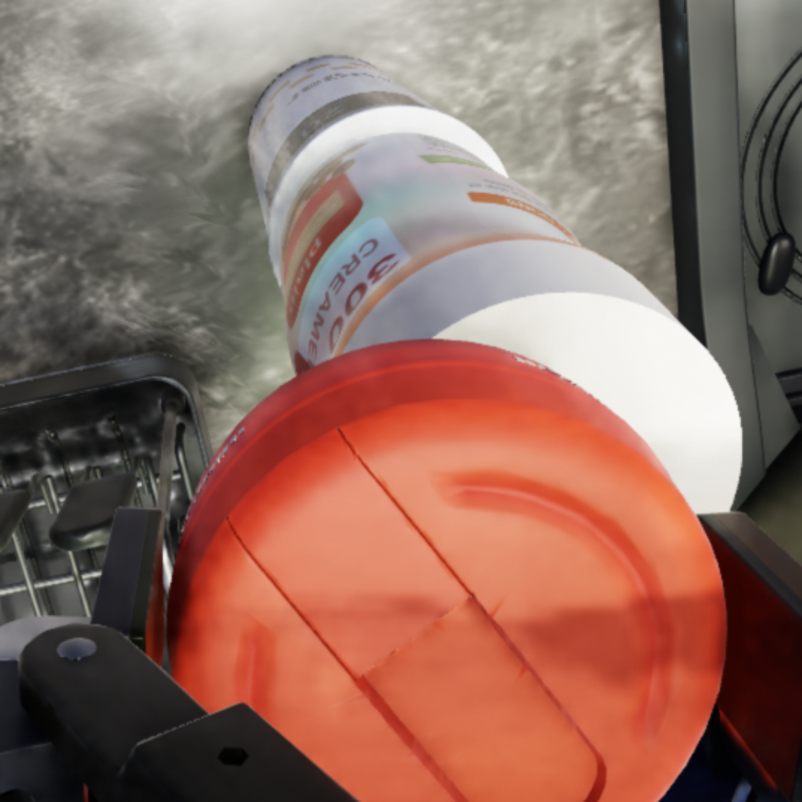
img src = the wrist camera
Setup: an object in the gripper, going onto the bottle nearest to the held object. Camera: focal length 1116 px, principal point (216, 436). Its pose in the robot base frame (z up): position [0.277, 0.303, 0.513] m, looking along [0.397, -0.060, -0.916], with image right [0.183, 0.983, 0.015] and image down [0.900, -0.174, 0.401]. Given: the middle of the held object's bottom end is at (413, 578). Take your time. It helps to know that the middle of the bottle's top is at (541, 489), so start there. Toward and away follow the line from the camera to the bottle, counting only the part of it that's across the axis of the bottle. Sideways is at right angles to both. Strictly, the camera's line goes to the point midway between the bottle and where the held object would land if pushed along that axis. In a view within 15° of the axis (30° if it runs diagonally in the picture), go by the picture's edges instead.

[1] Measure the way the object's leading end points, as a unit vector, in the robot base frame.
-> [0.10, 0.00, -1.00]
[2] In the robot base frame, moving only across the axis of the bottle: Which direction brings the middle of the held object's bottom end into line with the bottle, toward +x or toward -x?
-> -x
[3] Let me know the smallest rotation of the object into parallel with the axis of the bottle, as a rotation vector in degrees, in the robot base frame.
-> [0, 6, 0]
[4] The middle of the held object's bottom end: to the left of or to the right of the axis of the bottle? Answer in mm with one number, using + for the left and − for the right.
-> 24
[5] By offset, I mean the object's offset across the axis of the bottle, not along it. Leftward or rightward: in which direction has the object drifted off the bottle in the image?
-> Leftward
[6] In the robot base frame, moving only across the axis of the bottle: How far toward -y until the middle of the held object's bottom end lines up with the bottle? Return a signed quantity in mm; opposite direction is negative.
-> -25
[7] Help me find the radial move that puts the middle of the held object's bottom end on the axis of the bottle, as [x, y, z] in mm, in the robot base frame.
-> [-1.6, 24.8, 0.0]
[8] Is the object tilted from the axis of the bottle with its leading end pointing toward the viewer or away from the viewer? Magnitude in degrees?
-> 5 deg away
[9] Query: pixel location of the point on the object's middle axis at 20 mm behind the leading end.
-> (437, 641)
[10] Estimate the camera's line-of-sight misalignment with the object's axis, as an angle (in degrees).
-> 27
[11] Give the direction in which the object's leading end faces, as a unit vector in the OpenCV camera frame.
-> [0.00, -0.31, 0.95]
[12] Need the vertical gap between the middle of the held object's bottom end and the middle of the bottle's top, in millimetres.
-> 18
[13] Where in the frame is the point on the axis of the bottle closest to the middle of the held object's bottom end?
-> (574, 541)
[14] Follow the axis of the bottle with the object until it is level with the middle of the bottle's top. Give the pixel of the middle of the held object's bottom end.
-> (394, 523)
